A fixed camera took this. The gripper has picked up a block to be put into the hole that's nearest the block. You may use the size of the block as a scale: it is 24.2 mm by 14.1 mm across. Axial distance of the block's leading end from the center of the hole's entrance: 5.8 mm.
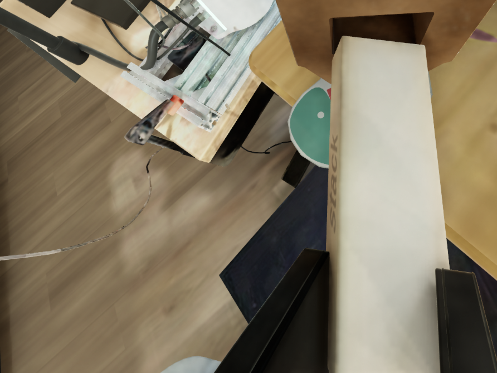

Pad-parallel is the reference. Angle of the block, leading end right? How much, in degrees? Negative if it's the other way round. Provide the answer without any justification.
+1
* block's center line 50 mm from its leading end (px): (381, 235)
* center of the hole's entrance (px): (376, 36)
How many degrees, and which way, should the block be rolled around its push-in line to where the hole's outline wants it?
14° counterclockwise.
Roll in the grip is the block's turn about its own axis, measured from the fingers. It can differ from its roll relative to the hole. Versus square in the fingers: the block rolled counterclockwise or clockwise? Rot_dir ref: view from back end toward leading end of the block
clockwise
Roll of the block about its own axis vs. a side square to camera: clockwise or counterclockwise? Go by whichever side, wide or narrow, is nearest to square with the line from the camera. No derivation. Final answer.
clockwise
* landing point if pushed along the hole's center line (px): (374, 36)
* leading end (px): (375, 52)
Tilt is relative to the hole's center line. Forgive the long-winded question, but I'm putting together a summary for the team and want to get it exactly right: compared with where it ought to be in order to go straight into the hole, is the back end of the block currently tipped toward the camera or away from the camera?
Away
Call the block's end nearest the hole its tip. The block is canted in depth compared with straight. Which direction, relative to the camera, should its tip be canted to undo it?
Away from the camera
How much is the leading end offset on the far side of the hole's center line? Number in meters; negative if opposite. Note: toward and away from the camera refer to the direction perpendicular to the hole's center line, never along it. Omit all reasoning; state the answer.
+0.0003
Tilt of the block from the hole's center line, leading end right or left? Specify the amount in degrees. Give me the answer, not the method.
right, 1°
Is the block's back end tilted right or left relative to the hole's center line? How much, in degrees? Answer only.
left, 1°
